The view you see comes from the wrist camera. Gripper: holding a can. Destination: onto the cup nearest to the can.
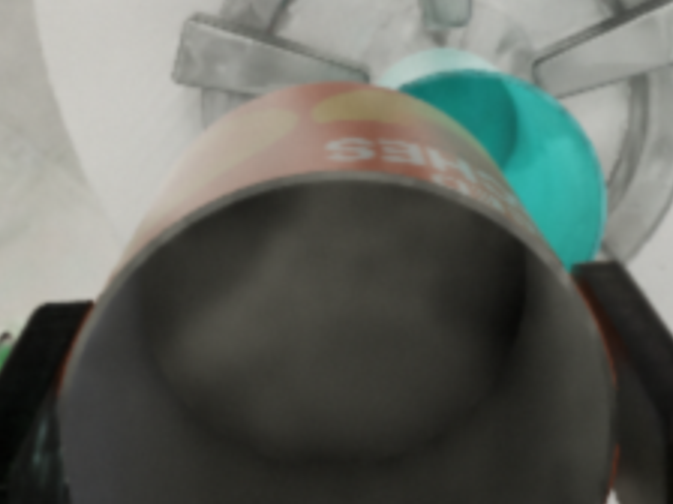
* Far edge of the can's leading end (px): x=347, y=444
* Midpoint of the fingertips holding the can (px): x=333, y=322
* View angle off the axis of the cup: 18°
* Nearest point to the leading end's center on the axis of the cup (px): x=469, y=214
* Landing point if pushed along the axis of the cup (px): x=337, y=260
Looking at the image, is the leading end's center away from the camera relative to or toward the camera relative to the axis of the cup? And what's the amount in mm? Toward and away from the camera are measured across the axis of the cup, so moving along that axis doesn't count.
Away, 8 mm
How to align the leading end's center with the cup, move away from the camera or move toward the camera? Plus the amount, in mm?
Toward, 8 mm
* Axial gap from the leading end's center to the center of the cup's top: 3 mm
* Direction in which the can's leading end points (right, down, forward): [-0.08, -0.14, 0.99]
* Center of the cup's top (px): x=467, y=208
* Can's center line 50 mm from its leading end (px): x=341, y=421
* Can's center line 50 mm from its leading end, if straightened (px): x=315, y=415
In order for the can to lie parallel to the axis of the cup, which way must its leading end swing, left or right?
Right
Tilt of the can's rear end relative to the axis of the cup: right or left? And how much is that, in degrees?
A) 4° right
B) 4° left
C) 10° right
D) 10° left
A
